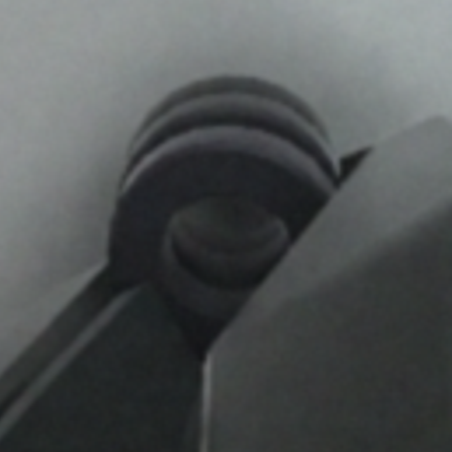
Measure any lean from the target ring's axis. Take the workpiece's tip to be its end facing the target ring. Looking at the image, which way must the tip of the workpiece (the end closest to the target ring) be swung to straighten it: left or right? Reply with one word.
left
